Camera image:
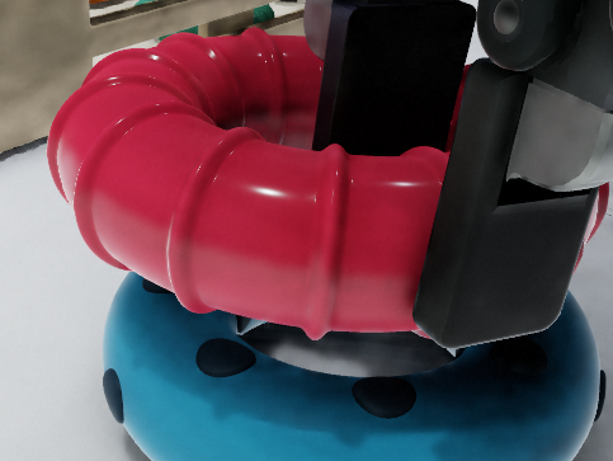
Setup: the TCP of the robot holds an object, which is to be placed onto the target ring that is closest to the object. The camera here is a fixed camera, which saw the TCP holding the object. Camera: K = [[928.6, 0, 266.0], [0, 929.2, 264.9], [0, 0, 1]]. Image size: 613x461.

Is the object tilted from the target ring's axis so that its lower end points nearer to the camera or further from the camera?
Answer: Nearer
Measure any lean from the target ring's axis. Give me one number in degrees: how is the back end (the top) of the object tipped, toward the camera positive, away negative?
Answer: -2°
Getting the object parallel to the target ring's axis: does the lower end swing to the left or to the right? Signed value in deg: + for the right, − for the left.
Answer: 3
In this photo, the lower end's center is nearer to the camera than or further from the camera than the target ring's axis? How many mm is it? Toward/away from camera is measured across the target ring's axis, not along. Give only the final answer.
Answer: 1.9 mm nearer
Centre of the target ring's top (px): [353, 275]
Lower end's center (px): [316, 231]
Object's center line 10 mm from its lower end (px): [323, 181]
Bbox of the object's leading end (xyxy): [99, 152, 538, 348]
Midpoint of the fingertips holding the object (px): [429, 269]
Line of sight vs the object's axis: 65°
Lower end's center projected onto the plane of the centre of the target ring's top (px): [313, 277]
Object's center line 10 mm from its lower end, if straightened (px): [320, 182]
